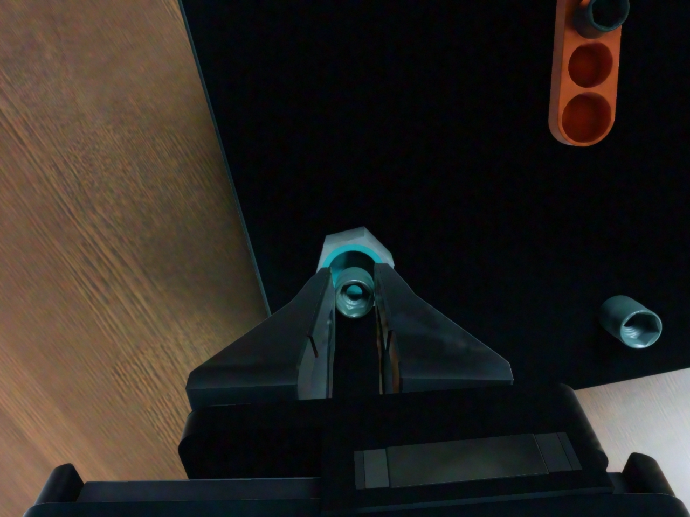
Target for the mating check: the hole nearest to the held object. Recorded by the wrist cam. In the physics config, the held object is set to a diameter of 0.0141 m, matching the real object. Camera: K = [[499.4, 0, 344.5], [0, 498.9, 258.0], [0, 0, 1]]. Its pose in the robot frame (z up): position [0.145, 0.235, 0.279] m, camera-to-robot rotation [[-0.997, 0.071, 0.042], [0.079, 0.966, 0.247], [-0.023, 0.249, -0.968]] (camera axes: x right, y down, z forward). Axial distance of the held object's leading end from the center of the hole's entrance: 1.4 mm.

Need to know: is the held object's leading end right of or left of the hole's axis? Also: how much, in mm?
right, 0.5 mm
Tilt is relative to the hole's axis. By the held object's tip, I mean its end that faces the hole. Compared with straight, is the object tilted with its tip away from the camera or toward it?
It's tilted with its tip away from the camera.
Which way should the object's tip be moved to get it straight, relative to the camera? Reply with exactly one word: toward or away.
toward
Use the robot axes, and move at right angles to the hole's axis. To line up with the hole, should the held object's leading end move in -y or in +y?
-y
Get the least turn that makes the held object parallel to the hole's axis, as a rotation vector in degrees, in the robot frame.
[-4, 0, 0]
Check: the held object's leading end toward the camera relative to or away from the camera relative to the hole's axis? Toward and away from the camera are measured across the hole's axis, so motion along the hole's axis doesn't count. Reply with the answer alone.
away
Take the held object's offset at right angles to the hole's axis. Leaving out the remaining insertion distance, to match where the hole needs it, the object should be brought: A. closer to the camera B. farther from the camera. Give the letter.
A
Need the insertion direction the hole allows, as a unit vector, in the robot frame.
[0.00, 0.00, -1.00]
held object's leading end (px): (354, 285)
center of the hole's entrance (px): (353, 275)
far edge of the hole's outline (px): (352, 300)
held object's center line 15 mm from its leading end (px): (354, 296)
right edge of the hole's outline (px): (379, 276)
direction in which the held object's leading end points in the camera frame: [0.02, -0.19, 0.98]
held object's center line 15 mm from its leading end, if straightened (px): (354, 298)
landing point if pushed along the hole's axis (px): (354, 284)
